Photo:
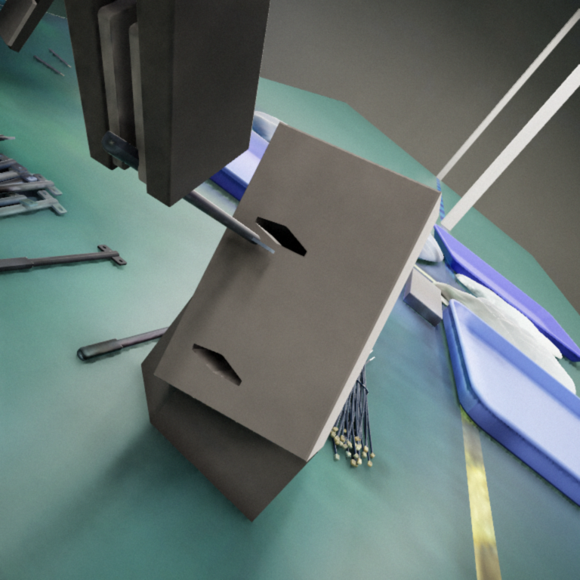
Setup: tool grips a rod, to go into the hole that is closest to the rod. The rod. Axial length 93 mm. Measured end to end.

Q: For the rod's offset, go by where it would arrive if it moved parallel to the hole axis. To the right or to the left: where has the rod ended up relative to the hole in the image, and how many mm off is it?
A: To the left, 8.9 mm

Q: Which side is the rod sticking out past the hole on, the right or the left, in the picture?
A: left

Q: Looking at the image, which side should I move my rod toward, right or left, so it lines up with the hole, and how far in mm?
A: Right, 8.9 mm

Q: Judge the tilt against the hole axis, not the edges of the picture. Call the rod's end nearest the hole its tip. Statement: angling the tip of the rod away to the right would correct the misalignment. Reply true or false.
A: false

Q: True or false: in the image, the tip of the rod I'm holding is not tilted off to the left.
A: True

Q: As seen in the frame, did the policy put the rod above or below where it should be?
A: Below

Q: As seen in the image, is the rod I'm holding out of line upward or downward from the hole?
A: downward

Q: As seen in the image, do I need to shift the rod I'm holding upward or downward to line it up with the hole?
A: upward

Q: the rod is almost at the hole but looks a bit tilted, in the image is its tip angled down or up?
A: its tip is angled down.

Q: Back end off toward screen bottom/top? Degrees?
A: Toward screen top, 2.0°

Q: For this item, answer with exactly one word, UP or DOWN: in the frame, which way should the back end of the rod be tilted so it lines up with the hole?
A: DOWN
